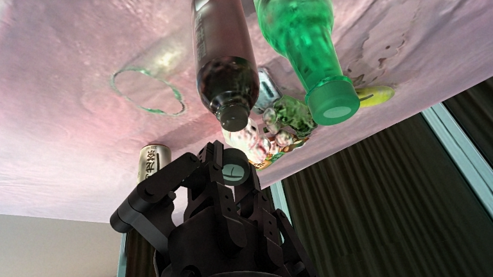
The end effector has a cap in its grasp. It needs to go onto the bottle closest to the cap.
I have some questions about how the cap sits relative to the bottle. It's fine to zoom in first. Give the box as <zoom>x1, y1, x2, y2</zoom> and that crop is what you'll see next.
<zoom>180, 100, 280, 200</zoom>
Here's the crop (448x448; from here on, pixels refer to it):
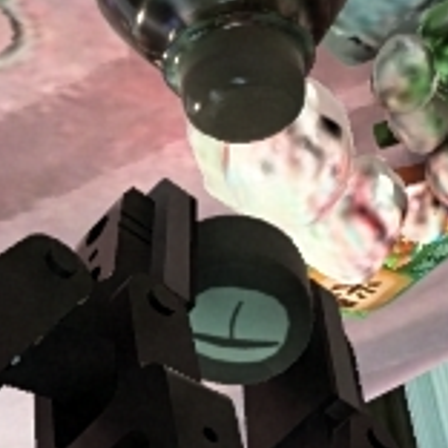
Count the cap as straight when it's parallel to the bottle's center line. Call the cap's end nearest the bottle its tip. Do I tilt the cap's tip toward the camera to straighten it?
Yes.
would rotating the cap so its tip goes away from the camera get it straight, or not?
no
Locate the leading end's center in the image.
(232, 276)
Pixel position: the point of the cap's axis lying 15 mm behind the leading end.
(234, 324)
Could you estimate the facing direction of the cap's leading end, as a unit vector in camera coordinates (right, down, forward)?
[-0.08, -0.50, 0.86]
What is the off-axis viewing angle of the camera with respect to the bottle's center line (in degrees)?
54°
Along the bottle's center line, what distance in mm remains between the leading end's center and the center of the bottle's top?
35 mm
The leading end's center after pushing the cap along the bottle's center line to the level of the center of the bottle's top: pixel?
(211, 126)
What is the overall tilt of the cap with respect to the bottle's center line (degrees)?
27°
